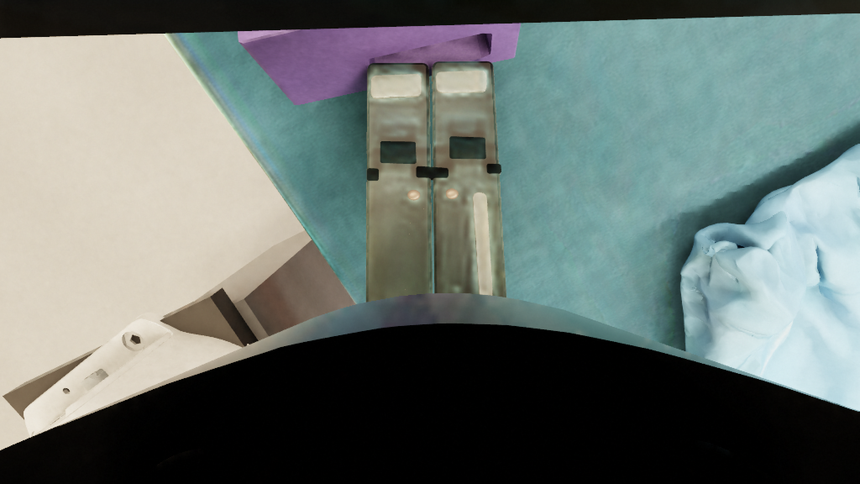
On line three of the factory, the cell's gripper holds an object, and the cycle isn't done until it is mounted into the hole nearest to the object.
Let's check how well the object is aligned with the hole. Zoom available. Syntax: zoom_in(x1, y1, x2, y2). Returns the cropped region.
zoom_in(230, 0, 610, 380)
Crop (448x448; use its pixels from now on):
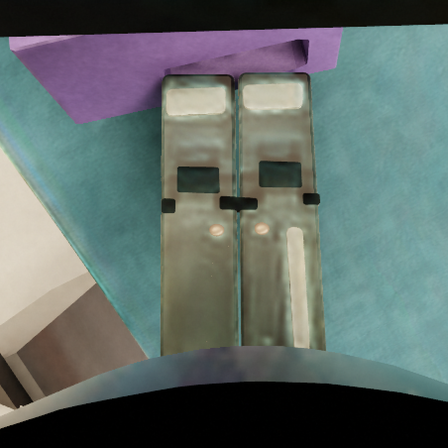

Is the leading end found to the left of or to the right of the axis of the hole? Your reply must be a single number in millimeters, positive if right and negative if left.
-0.6

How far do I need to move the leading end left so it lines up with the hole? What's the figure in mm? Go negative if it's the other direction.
-0.6

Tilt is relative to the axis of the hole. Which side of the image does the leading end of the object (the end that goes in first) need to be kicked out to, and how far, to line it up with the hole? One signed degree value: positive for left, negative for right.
9°

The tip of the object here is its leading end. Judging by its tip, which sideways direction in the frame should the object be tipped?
Left

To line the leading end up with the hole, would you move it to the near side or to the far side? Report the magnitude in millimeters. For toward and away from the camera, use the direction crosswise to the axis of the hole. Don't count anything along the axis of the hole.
2.3 mm to the near side

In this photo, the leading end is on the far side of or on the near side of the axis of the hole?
Far side

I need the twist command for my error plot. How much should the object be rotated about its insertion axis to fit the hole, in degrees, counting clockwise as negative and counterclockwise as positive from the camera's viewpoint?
5°

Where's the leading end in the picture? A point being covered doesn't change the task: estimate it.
[236, 82]

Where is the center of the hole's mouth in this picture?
[235, 68]

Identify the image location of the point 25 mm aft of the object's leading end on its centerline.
[237, 140]

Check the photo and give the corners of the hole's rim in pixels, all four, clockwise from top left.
[157, 70], [309, 36], [307, 66], [169, 96]

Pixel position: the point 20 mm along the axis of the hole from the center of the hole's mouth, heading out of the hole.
[243, 114]

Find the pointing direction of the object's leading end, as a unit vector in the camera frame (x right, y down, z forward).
[-0.01, -0.98, 0.17]

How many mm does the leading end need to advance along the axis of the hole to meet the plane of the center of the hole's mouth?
4.6 mm

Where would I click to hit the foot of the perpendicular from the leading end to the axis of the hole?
[237, 78]

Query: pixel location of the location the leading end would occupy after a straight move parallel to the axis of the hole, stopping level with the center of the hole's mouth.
[234, 72]
